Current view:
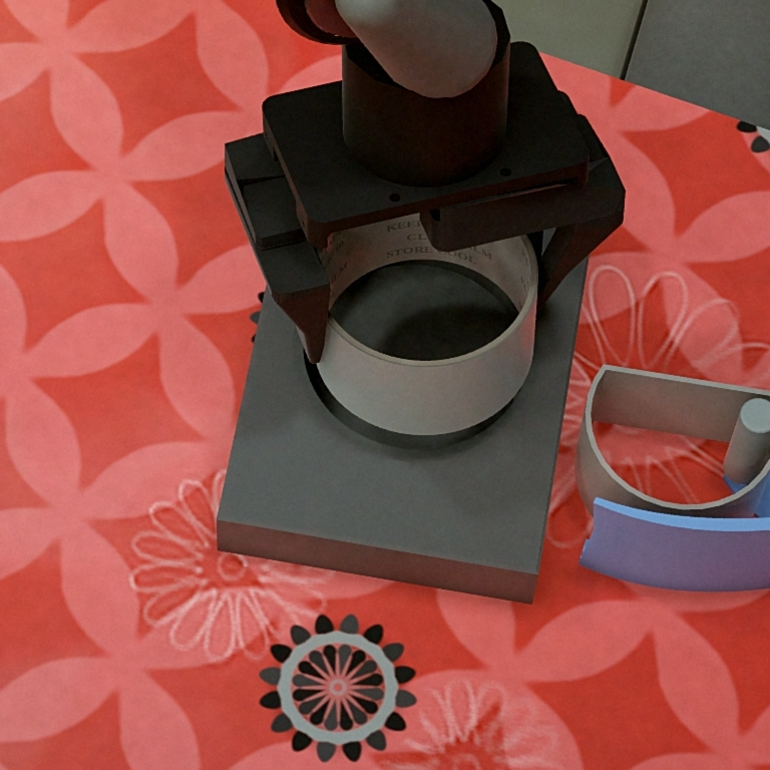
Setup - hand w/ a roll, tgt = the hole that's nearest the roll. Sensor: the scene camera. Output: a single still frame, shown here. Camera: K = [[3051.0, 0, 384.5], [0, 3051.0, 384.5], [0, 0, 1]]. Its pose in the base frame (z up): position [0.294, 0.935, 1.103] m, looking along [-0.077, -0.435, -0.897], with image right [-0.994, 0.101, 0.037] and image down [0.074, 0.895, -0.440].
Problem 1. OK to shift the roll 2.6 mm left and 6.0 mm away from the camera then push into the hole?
Not yet. Swing the roll's tail end 3 degrees right and 7 degrees towards the camera, pivoting on its leading end. Then make that move, and slide it straight in.

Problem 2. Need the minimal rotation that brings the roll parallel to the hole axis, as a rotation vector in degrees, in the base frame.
[-8, -2, 0]

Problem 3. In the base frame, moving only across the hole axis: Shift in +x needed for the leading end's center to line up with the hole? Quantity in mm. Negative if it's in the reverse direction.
1.4

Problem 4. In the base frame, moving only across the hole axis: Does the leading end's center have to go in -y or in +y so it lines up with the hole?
-y

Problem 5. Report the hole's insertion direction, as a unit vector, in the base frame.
[0.00, 0.00, -1.00]
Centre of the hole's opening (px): x=416, y=346
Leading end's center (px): x=423, y=342
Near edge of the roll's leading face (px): x=413, y=434
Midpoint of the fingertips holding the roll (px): x=421, y=325
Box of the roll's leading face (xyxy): [314, 254, 532, 434]
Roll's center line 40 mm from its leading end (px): x=424, y=280
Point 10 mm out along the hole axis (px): x=417, y=334
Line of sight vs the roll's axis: 34 degrees
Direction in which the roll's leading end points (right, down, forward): [0.00, 0.55, 0.83]
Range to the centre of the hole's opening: 116.3 cm
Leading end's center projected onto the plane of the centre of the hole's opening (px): x=421, y=361
